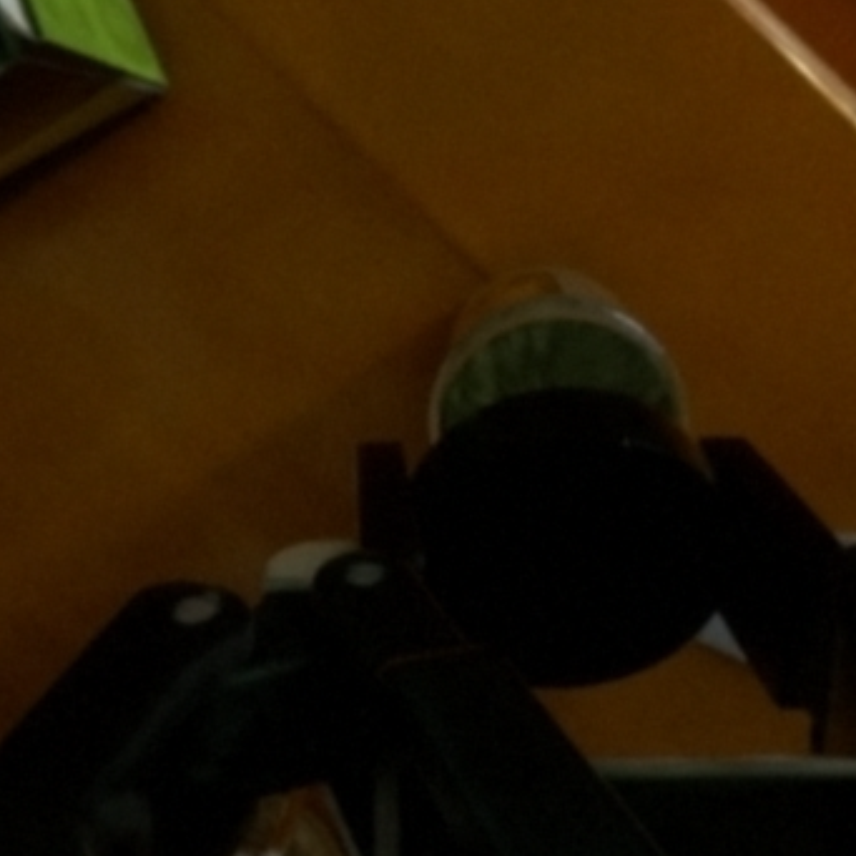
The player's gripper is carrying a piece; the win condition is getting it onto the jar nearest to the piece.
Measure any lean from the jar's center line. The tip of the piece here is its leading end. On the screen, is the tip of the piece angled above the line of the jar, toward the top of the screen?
Yes

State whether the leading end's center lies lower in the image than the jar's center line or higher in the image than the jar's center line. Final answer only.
Lower

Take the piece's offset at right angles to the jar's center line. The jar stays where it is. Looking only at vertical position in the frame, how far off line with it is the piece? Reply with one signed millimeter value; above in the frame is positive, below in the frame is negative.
-8 mm
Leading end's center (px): (555, 516)
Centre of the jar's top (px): (558, 428)
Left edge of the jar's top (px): (445, 424)
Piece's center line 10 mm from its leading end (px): (568, 562)
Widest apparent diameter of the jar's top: 231 px
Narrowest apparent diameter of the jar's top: 220 px
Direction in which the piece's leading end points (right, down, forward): [0.01, -0.48, 0.88]

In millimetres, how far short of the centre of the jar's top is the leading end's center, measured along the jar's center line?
Hard to tell when looking along the axis: roughly 10 to 29 mm. A side view would help.
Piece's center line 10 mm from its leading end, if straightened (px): (559, 537)
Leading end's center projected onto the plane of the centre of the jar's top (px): (549, 477)
